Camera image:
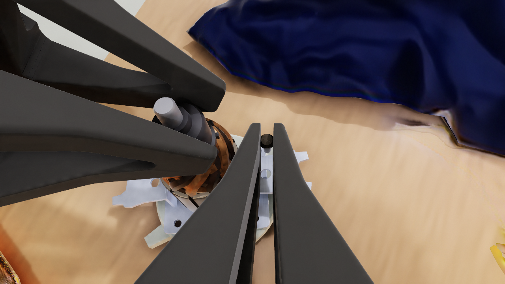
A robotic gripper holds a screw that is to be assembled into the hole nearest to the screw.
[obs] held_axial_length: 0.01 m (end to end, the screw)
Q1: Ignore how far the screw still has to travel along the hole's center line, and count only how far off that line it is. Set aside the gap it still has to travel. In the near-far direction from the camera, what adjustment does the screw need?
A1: Move it nearer the camera.
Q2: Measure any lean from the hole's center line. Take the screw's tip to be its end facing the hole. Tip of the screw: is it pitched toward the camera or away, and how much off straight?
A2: Away, 4°
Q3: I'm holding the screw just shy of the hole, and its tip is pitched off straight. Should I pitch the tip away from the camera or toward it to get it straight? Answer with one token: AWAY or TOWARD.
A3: TOWARD
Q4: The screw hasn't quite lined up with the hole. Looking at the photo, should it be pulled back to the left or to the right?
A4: It should be pulled back to the left.
